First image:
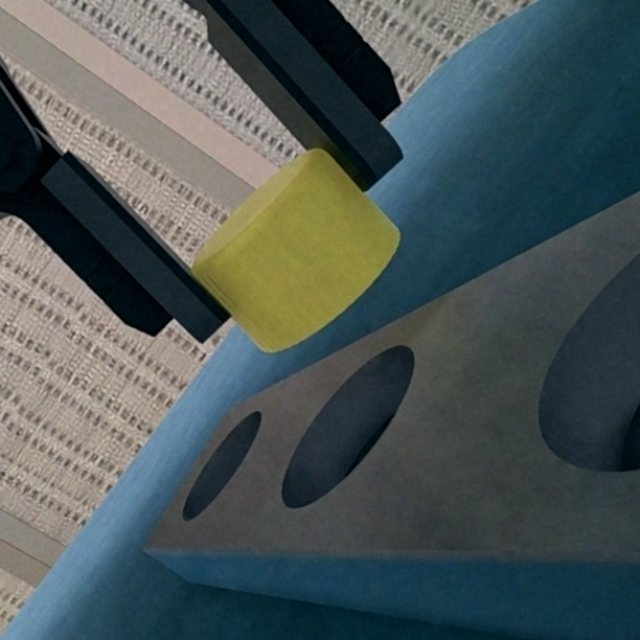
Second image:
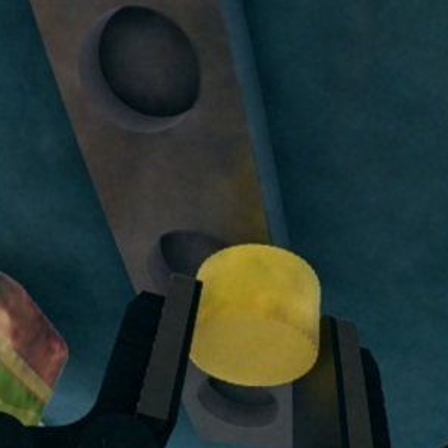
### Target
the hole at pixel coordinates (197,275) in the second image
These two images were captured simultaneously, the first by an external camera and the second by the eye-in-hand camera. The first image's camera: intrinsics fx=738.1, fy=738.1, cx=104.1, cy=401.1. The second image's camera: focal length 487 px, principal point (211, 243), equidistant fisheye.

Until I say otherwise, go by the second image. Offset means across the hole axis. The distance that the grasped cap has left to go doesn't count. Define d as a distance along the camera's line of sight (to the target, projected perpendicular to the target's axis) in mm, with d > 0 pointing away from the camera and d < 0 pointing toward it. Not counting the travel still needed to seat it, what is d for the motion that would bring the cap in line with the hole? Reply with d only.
16
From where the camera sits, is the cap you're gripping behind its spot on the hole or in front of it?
In front
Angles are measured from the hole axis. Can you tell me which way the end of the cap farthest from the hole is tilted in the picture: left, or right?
Right
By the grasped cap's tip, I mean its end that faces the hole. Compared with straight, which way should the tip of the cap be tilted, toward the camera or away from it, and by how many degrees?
Away from the camera, 5°
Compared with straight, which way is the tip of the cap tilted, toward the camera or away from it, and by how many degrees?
Toward the camera, 5°
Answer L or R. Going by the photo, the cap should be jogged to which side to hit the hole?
L
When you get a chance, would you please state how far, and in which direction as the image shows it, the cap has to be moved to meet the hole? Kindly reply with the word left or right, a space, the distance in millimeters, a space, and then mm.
left 16 mm
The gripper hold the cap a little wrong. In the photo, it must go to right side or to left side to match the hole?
Left side
